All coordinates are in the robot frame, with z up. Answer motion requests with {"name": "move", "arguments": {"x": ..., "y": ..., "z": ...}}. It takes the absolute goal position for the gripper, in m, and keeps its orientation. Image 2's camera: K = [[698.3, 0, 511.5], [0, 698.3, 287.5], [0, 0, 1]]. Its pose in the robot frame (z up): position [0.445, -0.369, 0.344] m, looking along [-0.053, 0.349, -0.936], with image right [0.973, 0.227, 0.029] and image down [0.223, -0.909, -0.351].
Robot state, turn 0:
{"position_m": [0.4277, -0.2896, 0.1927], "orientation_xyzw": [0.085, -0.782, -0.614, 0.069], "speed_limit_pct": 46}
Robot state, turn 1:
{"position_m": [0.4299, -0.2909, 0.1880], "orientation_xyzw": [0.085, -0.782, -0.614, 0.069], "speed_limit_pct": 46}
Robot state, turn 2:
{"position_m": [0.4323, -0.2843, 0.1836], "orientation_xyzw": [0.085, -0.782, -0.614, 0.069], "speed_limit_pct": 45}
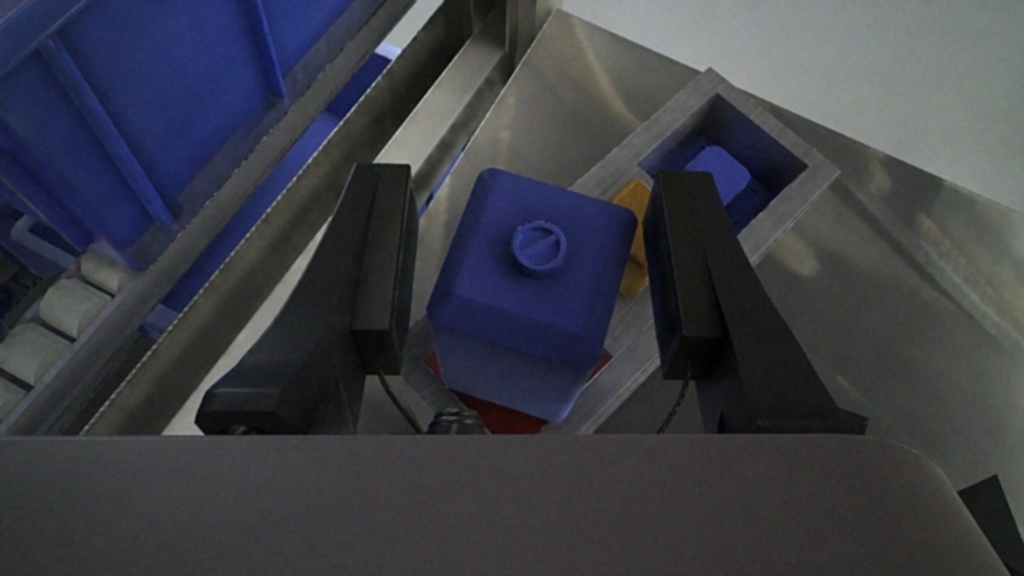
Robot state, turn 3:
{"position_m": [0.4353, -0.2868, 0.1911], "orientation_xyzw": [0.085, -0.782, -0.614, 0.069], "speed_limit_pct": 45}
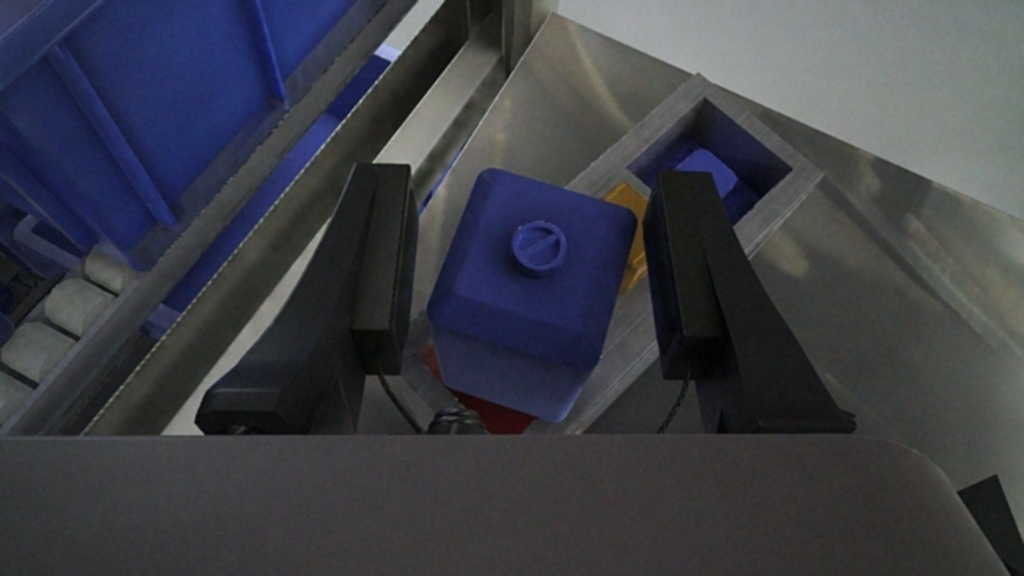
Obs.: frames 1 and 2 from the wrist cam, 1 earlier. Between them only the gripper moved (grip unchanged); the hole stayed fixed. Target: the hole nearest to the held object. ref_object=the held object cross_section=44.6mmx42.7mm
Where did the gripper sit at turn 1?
[0.4299, -0.2909, 0.1880]
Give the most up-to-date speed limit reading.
45%
